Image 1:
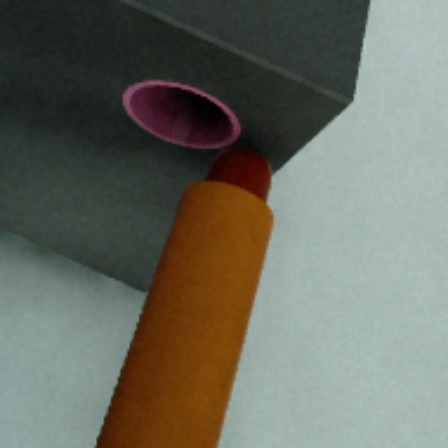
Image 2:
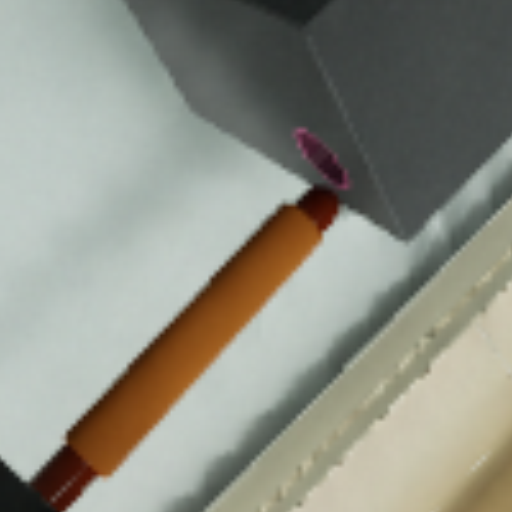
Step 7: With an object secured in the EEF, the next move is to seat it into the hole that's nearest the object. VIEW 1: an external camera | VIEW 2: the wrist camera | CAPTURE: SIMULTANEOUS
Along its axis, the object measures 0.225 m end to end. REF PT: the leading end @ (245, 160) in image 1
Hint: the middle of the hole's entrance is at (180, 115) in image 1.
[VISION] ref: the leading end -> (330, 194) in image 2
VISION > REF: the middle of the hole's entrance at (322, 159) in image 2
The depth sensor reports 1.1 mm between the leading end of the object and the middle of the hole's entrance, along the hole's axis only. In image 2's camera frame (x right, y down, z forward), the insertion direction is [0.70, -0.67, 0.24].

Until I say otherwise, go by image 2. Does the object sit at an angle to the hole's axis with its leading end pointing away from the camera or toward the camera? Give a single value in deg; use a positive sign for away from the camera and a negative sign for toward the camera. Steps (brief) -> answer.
If it were straight, the object would be seen about 74° from end-on
It's seen about 66° from end-on
Its rear end leans 74 - 66 = 8° toward the camera, so its leading end points away from the camera
Answer: 8
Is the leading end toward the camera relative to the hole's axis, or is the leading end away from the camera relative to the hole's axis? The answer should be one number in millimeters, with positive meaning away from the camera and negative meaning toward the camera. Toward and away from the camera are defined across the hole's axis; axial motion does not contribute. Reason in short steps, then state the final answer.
Image 2: leading end at (330, 194), hole at (322, 159)
Image 1: leading end at (245, 160), hole at (180, 115)
Let g be the gap along the axis, d the offset away from image 2's camera, and s the offset downward in image 2
s ≈ 5.1 mm
In image 2 it looks 3.1 mm out along the axis: 0.96 g + 0.29 d = 3.1
In image 1 it looks 8.5 mm across the axis (right is positive): 0.57 d + 0.82 s = 8.5
Solving: g = 0.9 mm, d = 7.6 mm
Answer: 7.6
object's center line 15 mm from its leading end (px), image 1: (213, 261)
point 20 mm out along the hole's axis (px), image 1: (134, 267)
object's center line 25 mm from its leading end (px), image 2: (233, 297)
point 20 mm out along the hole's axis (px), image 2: (236, 243)
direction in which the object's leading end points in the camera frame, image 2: [0.66, -0.65, 0.38]
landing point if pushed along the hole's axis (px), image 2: (334, 189)
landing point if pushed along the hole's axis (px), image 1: (247, 152)
